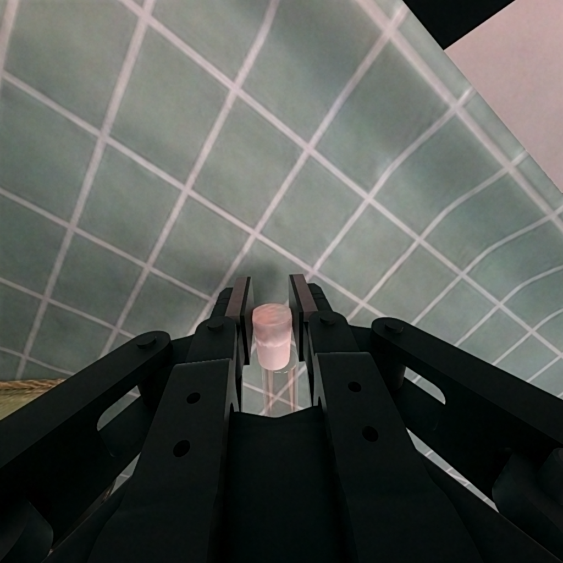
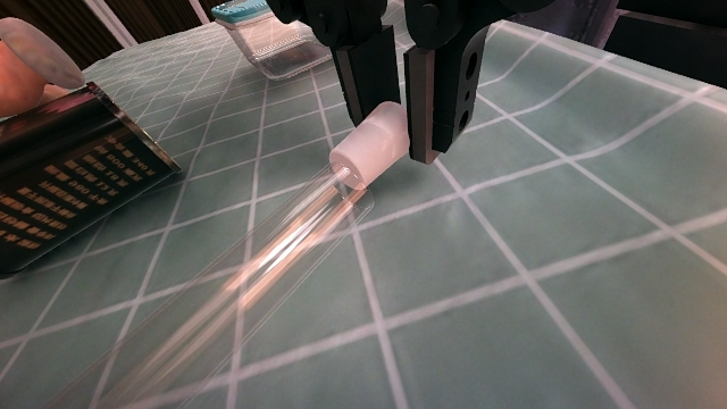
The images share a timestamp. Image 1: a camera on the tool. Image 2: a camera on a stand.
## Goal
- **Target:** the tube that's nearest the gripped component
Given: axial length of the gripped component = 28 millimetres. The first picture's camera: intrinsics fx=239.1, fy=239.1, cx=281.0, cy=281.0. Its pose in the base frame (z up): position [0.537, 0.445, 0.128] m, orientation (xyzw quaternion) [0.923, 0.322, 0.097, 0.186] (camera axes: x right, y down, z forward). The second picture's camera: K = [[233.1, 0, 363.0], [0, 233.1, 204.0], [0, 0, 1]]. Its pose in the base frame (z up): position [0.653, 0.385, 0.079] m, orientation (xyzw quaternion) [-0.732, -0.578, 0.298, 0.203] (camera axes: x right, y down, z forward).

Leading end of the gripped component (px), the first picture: (274, 359)
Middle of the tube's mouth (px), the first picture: (279, 358)
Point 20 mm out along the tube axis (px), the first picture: (278, 327)
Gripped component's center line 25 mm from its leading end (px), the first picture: (272, 318)
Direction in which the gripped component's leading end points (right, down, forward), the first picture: [0.02, 0.91, 0.41]
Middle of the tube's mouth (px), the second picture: (350, 186)
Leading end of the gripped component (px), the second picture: (345, 172)
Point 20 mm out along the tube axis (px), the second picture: (387, 151)
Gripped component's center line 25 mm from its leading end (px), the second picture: (391, 131)
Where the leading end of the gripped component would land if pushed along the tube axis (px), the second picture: (341, 176)
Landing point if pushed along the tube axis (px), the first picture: (274, 363)
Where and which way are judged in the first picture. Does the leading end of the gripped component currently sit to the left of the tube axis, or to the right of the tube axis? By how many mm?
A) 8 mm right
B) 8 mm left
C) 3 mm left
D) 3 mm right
C
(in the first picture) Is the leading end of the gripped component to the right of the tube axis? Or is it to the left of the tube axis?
Left
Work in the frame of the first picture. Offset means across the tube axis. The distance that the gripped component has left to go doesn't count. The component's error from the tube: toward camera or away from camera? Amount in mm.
Toward camera, 3 mm.
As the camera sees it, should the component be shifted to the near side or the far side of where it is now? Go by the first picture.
the far side
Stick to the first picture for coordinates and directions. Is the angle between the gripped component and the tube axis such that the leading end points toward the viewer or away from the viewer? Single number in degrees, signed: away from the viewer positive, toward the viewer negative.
0
